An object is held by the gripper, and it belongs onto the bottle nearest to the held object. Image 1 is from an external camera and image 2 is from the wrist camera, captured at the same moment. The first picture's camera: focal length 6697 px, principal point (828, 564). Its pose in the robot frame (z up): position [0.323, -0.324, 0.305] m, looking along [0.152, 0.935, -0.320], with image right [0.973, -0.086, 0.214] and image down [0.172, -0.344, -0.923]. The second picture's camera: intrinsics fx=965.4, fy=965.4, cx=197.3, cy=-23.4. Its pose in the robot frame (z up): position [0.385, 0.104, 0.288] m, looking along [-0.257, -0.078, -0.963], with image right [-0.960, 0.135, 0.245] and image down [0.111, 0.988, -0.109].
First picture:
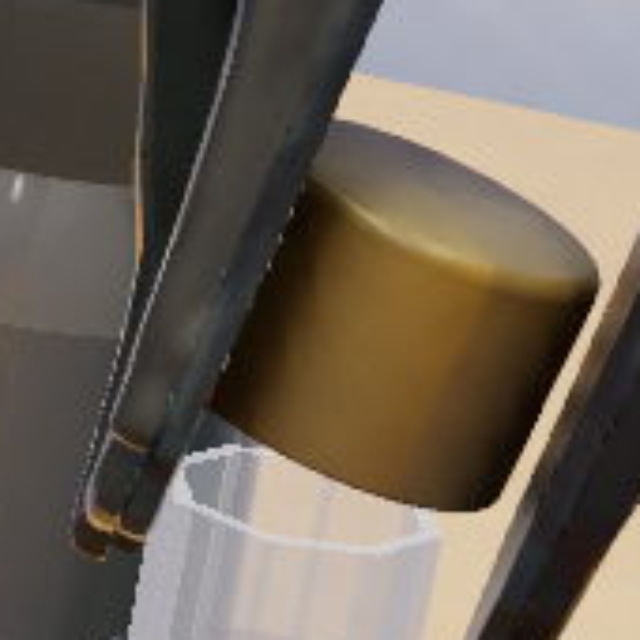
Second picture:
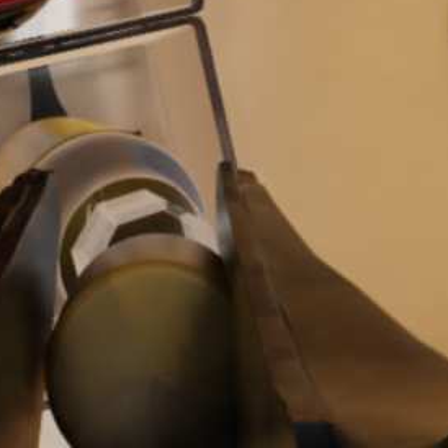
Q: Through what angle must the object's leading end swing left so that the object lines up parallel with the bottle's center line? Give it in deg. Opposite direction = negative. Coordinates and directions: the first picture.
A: -13

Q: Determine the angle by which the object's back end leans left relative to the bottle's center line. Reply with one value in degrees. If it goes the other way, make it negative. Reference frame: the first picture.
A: -13

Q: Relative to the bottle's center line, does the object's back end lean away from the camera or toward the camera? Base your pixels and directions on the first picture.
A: Away

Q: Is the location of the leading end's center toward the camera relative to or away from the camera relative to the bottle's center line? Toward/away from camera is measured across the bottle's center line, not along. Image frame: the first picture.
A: Away

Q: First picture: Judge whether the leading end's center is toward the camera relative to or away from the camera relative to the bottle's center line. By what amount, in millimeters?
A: 6.9 mm away
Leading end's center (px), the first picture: (331, 423)
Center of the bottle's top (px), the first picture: (301, 499)
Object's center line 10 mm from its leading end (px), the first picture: (387, 304)
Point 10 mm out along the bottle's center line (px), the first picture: (328, 370)
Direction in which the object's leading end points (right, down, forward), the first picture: [-0.43, 0.86, 0.27]
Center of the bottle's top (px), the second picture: (156, 273)
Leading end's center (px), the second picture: (157, 329)
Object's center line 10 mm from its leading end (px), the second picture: (156, 352)
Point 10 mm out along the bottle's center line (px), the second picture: (171, 287)
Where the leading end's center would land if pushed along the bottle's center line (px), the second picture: (152, 323)
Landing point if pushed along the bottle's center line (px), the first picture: (321, 471)
